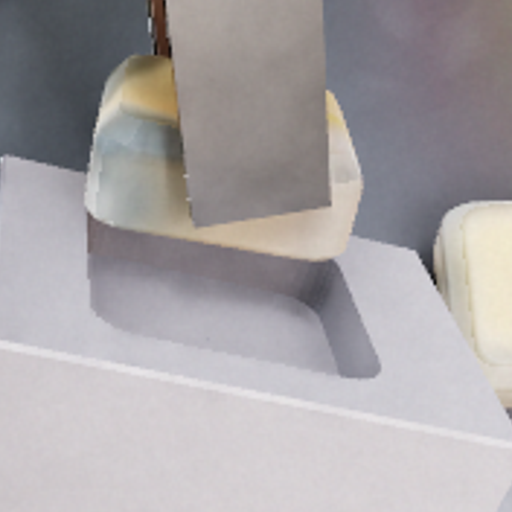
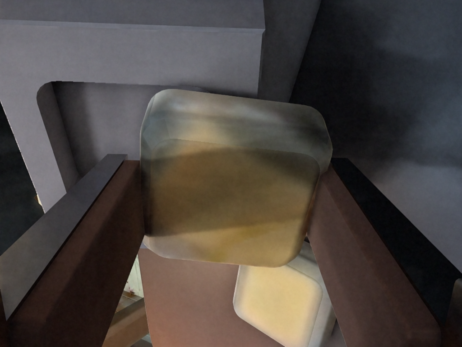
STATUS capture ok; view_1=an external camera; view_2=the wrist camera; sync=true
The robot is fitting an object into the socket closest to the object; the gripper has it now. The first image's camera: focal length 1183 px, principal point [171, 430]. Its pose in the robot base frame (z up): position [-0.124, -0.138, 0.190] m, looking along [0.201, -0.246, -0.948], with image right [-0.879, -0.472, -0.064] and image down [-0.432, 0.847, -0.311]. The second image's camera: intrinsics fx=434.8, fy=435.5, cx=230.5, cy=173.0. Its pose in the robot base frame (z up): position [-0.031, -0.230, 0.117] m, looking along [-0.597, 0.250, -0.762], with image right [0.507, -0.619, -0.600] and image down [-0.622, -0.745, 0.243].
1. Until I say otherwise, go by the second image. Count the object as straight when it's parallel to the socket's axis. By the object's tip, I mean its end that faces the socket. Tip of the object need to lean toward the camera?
Yes
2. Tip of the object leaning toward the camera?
No
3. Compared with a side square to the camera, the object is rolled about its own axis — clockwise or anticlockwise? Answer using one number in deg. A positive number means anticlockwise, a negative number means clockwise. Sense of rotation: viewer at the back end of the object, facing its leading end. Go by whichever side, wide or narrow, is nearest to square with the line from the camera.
-7
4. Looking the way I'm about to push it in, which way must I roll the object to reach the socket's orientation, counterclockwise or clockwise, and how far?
Counterclockwise, 6°.
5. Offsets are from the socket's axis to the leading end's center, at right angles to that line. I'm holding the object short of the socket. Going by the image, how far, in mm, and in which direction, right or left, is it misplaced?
19.3 mm, right
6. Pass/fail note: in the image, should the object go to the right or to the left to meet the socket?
To the left
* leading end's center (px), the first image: [213, 195]
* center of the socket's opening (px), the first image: [226, 283]
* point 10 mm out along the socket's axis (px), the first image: [252, 209]
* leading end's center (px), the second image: [229, 167]
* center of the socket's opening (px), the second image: [136, 156]
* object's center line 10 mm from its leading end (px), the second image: [228, 199]
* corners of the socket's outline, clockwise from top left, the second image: [29, 79], [220, 86], [218, 214], [72, 209]
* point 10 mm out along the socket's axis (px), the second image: [127, 189]
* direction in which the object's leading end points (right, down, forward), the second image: [0.00, -0.61, 0.79]
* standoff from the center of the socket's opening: 3.0 mm
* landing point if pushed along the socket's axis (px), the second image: [229, 158]
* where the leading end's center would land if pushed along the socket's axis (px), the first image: [207, 215]
